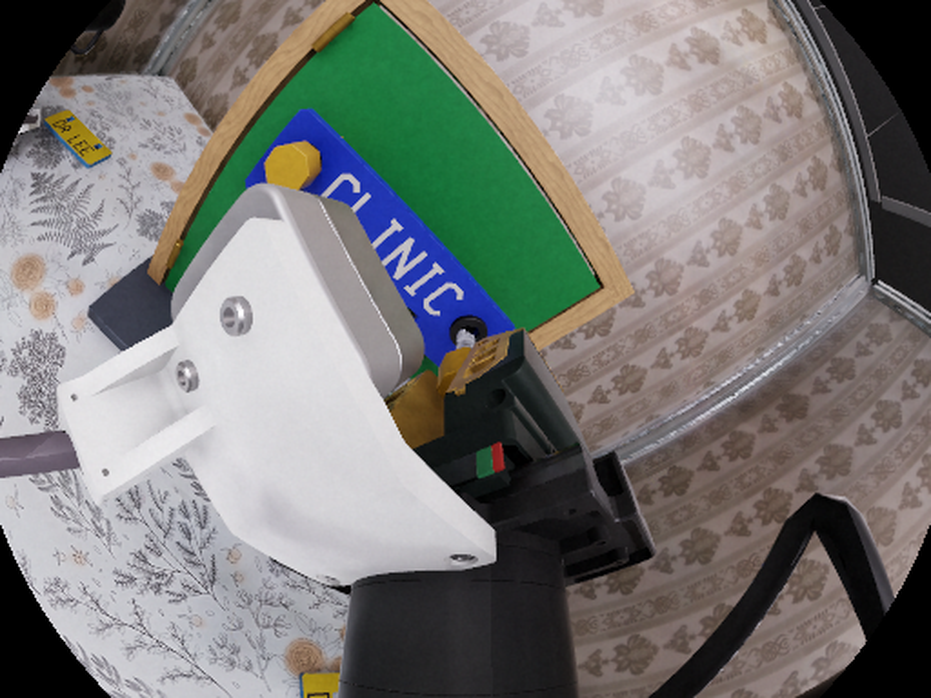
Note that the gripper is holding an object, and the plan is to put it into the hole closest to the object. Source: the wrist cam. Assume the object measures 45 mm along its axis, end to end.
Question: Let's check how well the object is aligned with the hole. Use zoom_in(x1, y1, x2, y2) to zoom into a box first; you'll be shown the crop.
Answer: zoom_in(370, 220, 560, 410)
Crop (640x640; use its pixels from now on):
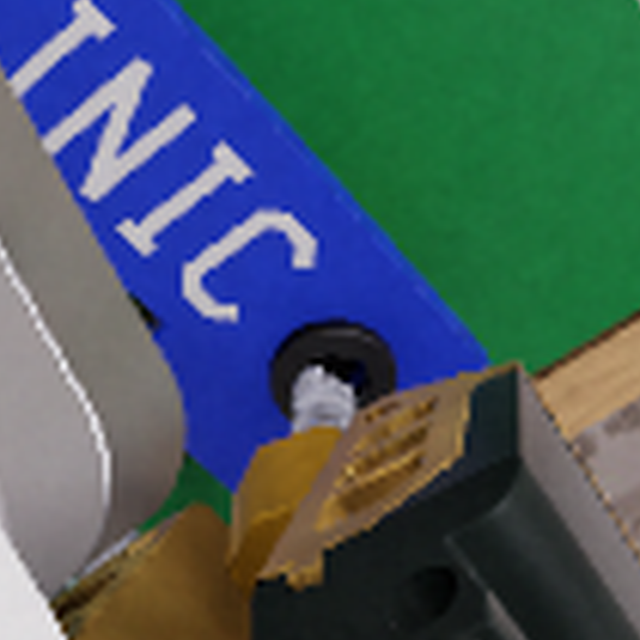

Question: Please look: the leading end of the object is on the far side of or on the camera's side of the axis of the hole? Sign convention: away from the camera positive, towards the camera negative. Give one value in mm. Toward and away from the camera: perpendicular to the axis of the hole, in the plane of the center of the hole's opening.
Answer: -14.0

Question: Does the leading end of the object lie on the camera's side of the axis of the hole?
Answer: yes

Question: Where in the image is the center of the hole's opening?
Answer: [333, 384]

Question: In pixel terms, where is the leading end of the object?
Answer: [322, 390]

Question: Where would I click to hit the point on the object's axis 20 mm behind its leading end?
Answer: [323, 462]

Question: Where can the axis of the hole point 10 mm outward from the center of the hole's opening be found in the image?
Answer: [335, 416]

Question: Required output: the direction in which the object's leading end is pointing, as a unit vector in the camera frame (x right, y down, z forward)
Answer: [-0.01, -0.57, 0.82]

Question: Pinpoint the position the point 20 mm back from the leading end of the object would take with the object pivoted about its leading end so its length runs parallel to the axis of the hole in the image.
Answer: [324, 468]

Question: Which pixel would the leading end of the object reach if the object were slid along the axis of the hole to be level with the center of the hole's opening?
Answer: [321, 320]
